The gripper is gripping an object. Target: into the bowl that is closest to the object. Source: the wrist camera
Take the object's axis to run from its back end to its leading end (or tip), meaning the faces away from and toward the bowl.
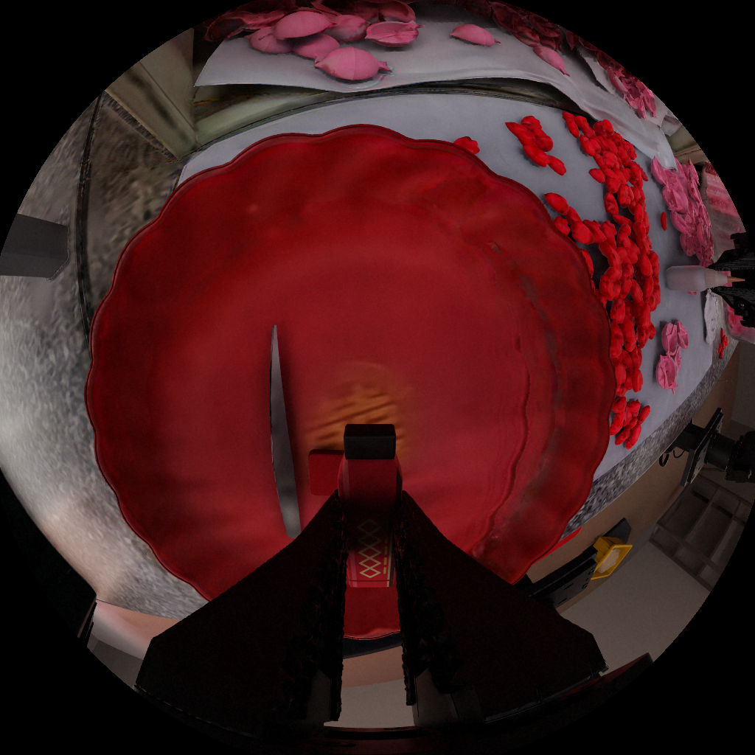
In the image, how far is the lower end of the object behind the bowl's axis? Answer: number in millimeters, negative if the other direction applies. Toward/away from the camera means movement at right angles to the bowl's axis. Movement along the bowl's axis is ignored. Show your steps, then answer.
Leading end at (370, 517), bowl at (364, 486)
Gap along the axis ≈ 6.5 mm
Pushed straight in, it lands at (368, 506)
Its miss has a component of 20.2 px away from the viewer
Scale that way ≈ 2.17 px/mm
Offset = 20.2 / 2.17 = 9.3 mm
Final answer: 9.3
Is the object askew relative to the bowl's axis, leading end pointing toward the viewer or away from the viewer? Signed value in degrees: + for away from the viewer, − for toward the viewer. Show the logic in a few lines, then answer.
If it were straight, the object would be seen about 41° from end-on
It's seen about 47° from end-on
Its back end leans 47 - 41 = 6° away from the viewer, so its leading end points toward the viewer
Final answer: -6
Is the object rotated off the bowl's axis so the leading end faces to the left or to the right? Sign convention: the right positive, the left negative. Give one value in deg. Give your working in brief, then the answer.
Leading end at (370, 517)
10 mm back along its center line: (370, 538)
If it were straight, that would be at (373, 536)
The difference has a component of 3.4 px to the left
At about 3.14 px/mm, that's 3.4 / 3.14 = 1.1 mm
Its back end leans asin(1.1 / 10) = 6° that way, so its leading end points to the right
Final answer: 6
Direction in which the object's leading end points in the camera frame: [-0.02, -0.30, 0.95]
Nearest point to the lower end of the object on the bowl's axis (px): (366, 496)
